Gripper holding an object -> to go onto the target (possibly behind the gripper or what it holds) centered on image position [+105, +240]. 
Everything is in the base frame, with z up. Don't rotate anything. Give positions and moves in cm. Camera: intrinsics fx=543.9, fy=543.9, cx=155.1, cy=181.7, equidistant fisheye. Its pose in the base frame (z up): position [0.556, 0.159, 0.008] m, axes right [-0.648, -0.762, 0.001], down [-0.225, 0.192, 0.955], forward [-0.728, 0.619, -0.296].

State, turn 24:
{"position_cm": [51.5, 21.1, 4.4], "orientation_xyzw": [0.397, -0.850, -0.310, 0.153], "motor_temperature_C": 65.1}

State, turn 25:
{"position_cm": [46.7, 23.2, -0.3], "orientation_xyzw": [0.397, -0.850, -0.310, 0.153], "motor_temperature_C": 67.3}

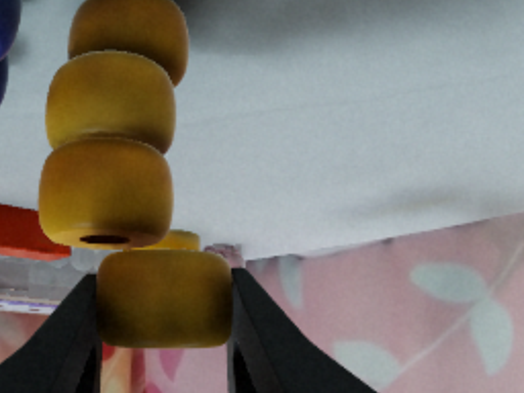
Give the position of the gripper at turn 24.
[51.5, 21.1, 4.4]
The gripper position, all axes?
[46.7, 23.2, -0.3]
